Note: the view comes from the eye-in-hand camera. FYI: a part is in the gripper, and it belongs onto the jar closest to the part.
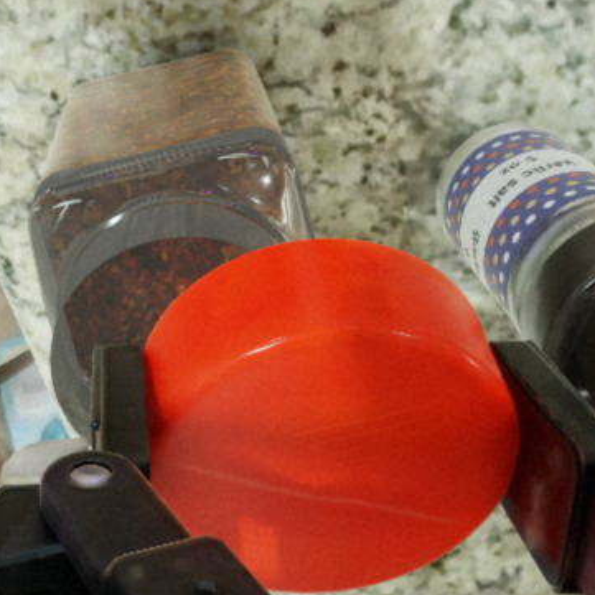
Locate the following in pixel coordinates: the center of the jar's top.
[185, 365]
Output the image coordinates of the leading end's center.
[307, 380]
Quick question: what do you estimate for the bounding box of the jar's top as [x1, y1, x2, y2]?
[48, 236, 321, 480]
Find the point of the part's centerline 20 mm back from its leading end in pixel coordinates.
[328, 470]
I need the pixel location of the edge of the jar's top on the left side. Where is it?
[51, 385]
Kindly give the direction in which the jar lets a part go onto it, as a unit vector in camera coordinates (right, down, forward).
[0.03, -0.42, 0.91]
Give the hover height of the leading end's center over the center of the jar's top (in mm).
22.5 mm
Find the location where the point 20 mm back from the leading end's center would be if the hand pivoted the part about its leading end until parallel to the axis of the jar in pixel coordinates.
[325, 444]
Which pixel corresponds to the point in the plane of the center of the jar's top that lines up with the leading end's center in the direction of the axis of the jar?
[291, 322]
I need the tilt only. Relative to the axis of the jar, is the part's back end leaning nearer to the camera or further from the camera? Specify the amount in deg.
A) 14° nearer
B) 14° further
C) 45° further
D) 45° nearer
B
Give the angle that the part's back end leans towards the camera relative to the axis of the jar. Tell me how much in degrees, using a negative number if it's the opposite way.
-14
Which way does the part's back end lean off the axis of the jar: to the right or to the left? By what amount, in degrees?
0°
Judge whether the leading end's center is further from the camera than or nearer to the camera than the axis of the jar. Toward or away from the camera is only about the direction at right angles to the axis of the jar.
nearer
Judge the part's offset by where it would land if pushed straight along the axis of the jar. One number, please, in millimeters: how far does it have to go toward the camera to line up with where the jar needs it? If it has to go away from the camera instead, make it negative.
-5.4 mm
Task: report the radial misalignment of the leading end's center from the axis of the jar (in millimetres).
21.1 mm
